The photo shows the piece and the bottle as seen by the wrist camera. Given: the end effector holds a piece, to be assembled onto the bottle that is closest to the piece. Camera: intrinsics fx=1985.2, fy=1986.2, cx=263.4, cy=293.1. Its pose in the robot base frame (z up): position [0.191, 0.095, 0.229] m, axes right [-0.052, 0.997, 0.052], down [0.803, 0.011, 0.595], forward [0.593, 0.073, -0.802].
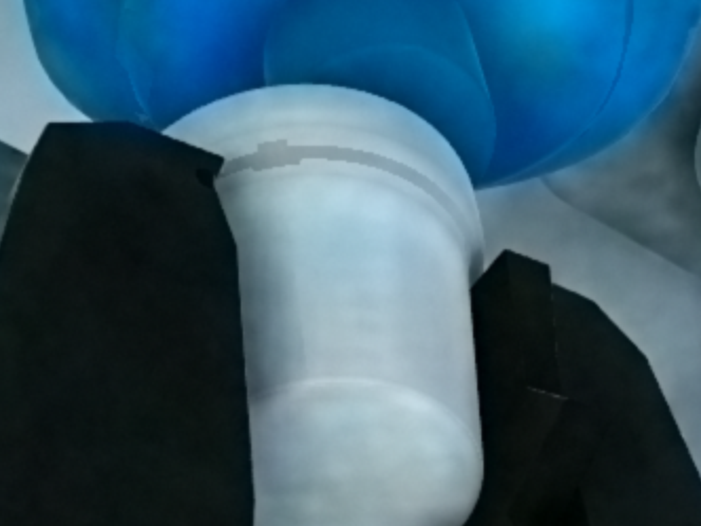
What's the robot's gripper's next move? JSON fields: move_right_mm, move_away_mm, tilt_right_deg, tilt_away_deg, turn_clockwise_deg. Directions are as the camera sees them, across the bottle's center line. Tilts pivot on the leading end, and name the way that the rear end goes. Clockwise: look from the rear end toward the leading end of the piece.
{"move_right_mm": 7.2, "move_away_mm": -2.2, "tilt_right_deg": 0, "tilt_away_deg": -7, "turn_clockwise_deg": 0}
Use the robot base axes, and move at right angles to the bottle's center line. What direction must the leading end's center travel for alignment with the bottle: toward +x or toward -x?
-x
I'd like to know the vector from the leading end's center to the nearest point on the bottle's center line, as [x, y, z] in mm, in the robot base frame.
[-3.6, 6.7, 0.0]
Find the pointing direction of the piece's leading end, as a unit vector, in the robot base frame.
[-0.12, -0.03, -0.99]
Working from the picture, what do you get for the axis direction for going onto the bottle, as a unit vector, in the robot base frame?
[0.00, 0.00, -1.00]
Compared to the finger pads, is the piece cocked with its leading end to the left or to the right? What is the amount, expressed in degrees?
1.0° left
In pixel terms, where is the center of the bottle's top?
(386, 145)
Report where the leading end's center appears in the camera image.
(291, 226)
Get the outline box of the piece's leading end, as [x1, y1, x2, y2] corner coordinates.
[106, 79, 473, 355]
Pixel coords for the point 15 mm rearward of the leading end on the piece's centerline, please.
(312, 386)
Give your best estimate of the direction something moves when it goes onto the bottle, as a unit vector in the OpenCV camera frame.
[-0.05, -0.60, 0.80]
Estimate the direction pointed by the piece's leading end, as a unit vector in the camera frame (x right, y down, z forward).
[-0.08, -0.69, 0.72]
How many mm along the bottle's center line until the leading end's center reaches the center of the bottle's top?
4.8 mm
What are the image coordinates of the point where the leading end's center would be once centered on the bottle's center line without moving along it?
(393, 183)
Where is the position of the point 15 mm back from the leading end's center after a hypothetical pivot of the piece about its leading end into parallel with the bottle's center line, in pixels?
(306, 364)
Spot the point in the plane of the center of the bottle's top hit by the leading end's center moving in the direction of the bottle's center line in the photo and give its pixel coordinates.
(286, 186)
